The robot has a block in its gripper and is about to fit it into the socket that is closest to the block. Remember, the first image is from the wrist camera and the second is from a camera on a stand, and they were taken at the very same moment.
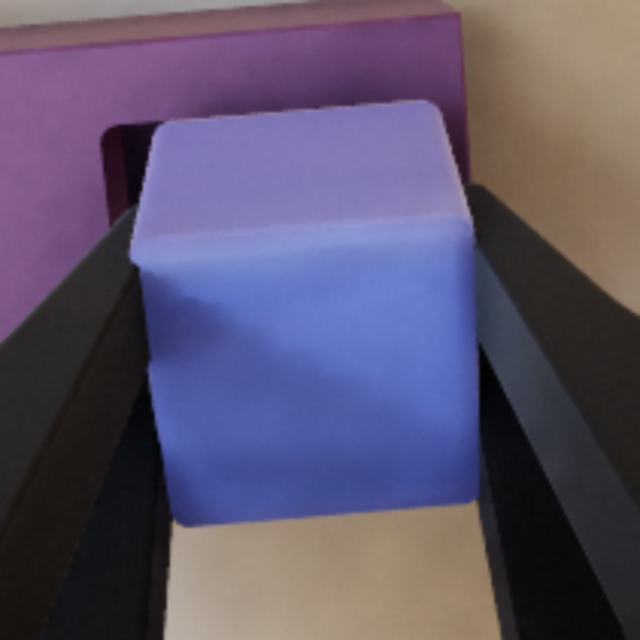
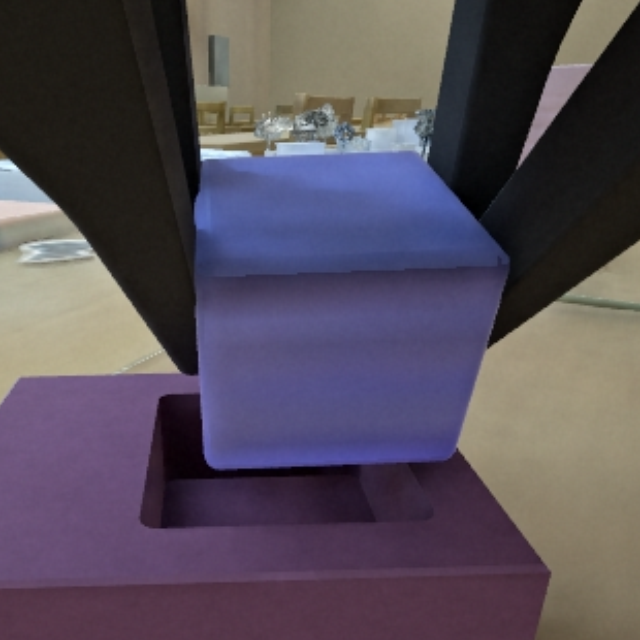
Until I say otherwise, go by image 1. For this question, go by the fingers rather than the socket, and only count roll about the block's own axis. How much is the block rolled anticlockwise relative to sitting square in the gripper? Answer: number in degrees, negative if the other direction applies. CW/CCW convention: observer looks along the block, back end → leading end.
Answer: 1.5
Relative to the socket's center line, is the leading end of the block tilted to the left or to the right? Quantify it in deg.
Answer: Left, 0.7°
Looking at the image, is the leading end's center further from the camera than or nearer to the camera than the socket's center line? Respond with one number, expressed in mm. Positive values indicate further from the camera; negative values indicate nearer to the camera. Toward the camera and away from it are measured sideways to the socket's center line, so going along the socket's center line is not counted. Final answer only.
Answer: -4.7
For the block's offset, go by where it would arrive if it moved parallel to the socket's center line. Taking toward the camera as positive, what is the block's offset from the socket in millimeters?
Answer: 4.7 mm
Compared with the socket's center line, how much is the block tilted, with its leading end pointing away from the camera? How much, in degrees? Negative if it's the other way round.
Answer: -14.7
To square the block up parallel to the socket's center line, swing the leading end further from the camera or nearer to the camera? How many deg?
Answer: Further, 14.7°
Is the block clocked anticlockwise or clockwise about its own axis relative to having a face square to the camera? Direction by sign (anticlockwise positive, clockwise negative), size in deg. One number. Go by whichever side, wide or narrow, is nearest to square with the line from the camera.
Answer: 2.1
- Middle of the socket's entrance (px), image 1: [260, 264]
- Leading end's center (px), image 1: [307, 237]
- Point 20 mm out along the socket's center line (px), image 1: [255, 323]
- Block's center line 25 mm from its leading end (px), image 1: [314, 379]
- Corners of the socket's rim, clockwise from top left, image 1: [98, 126], [393, 101], [415, 396], [131, 421]
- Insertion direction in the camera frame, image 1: [-0.03, -0.17, 0.99]
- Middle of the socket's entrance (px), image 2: [272, 445]
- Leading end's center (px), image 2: [311, 388]
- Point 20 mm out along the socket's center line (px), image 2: [275, 296]
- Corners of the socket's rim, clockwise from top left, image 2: [159, 394], [364, 388], [440, 520], [137, 529]
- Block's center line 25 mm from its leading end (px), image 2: [327, 207]
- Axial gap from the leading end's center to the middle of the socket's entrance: 6.1 mm
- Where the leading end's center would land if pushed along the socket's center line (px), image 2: [309, 428]
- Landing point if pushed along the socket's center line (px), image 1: [306, 222]
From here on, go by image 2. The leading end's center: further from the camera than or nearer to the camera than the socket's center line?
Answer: Further
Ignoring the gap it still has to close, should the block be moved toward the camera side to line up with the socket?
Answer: Yes
